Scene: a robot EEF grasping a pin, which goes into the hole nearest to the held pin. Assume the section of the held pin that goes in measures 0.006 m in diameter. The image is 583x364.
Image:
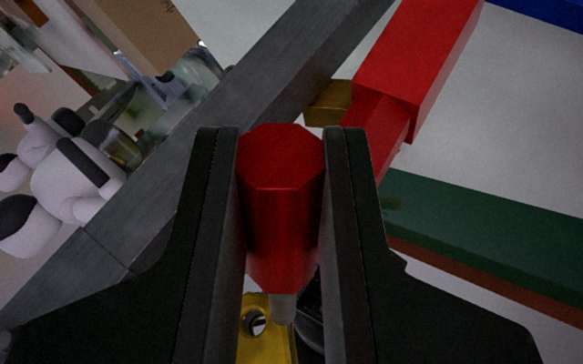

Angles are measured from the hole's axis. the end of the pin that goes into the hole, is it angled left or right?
left

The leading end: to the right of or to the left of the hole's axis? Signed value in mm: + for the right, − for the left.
8.0

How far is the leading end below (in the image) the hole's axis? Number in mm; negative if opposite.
-0.6

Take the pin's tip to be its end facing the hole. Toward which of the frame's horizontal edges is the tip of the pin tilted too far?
Toward the bottom edge

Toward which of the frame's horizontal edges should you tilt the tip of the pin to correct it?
Toward the top edge

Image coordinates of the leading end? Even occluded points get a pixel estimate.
(283, 316)

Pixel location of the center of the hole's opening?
(252, 321)

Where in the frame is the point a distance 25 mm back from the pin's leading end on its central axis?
(281, 266)

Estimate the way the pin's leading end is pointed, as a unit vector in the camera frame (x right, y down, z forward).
[-0.01, 0.64, 0.77]

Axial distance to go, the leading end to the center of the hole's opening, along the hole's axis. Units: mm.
2.7 mm

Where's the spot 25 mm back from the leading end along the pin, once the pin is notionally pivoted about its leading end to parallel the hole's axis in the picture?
(262, 295)

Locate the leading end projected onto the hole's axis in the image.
(249, 320)
